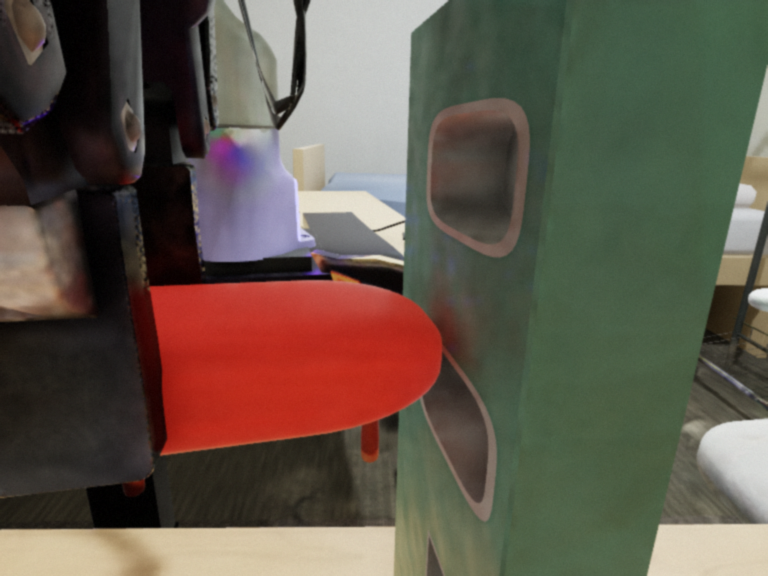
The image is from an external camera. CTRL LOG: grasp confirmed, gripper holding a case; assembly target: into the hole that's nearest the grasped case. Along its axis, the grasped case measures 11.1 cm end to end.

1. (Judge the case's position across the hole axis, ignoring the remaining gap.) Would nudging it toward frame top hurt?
Yes
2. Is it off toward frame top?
Yes
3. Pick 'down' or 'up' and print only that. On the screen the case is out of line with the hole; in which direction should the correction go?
down
